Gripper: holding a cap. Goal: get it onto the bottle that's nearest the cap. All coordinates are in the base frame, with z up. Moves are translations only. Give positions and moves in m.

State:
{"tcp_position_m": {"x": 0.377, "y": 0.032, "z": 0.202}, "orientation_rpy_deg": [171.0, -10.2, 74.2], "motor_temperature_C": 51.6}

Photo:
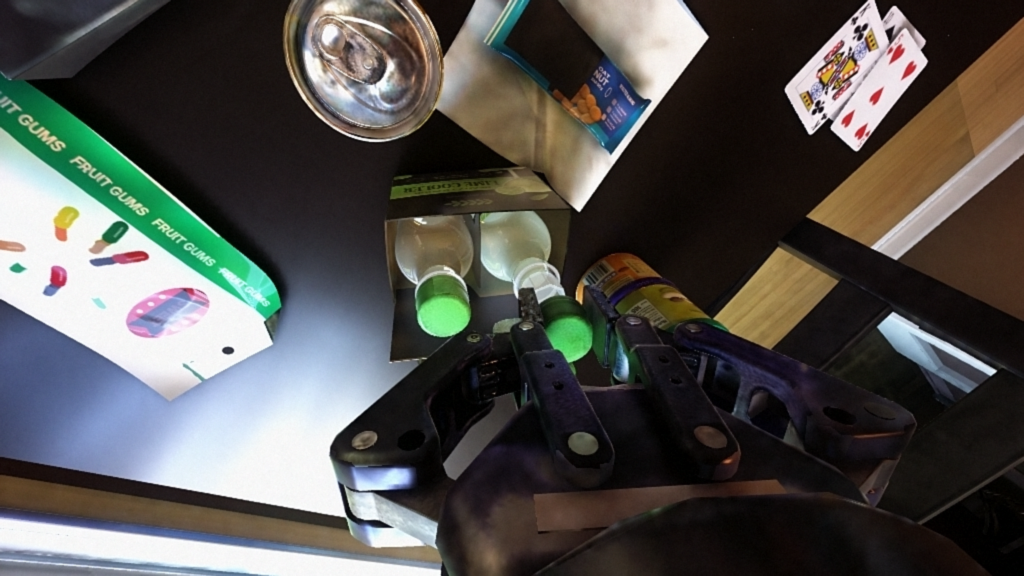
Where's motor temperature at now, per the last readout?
51.6 C
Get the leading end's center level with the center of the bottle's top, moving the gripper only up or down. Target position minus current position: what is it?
{"x": 0.000, "y": 0.000, "z": -0.016}
